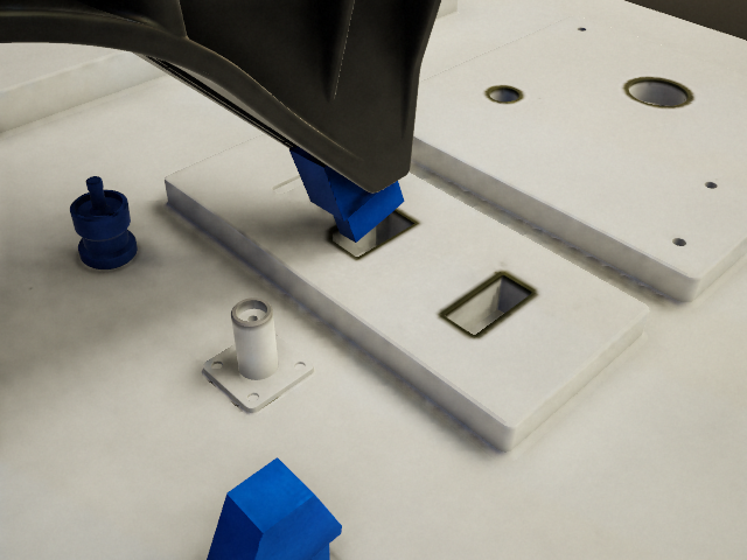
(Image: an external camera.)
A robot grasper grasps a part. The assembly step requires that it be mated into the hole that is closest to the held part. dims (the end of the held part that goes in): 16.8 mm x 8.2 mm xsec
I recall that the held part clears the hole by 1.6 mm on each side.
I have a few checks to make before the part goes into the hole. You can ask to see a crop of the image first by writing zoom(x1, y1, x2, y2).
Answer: zoom(280, 130, 440, 290)
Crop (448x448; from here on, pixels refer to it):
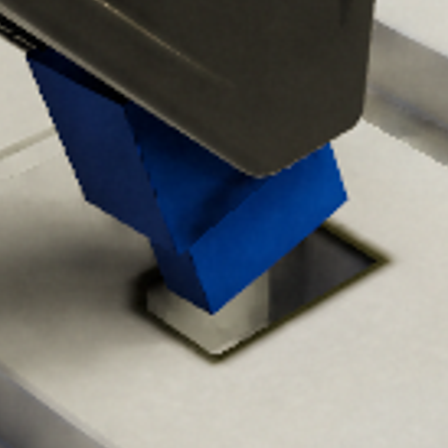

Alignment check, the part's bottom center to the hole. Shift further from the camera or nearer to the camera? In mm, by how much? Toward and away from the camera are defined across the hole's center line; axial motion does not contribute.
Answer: Nearer, 0.2 mm

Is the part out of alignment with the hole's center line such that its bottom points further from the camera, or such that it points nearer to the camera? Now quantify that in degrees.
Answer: Further, 7.5 deg

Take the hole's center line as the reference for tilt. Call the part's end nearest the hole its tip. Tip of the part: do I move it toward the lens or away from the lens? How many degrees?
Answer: Toward the lens, 7.5°

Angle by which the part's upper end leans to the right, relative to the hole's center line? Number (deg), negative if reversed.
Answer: -14.6

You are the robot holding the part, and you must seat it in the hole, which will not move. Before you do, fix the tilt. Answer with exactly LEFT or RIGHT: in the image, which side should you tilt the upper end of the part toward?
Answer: RIGHT

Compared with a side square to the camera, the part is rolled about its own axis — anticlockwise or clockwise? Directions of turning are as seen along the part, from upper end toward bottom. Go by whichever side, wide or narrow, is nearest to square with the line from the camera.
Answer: Anticlockwise
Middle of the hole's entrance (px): [253, 276]
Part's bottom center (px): [250, 240]
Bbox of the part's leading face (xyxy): [167, 178, 342, 316]
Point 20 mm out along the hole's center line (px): [257, 80]
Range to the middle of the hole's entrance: 19.8 cm
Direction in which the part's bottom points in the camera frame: [0.23, 0.66, 0.71]
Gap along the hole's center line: 3.7 mm
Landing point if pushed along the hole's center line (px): [250, 275]
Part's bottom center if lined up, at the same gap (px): [253, 242]
